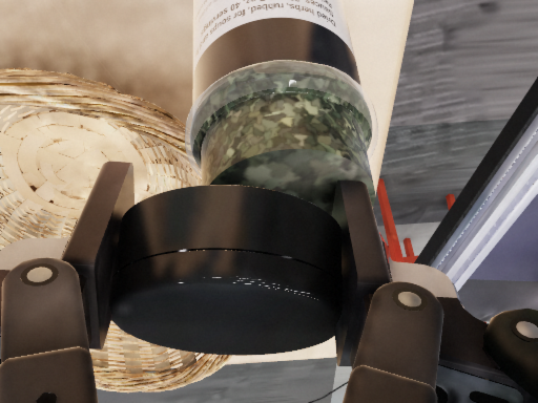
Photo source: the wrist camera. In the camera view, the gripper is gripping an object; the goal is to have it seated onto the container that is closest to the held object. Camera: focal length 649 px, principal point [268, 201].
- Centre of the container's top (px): [288, 206]
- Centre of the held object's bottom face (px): [232, 239]
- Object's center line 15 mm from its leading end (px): [228, 303]
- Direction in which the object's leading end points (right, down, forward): [0.02, -0.88, 0.48]
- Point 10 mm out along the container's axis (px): [292, 241]
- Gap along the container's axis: 10.7 mm
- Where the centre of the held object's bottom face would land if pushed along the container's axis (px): [230, 201]
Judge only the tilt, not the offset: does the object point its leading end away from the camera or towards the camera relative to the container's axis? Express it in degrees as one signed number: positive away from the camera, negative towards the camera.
-8
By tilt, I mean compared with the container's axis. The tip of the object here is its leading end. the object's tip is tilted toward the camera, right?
yes
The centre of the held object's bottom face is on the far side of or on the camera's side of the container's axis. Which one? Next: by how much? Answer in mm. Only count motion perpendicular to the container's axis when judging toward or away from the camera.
Camera's side, 3.7 mm
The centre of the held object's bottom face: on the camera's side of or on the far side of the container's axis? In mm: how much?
Camera's side, 3.7 mm
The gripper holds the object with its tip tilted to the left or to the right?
The tip is tilted to the right.
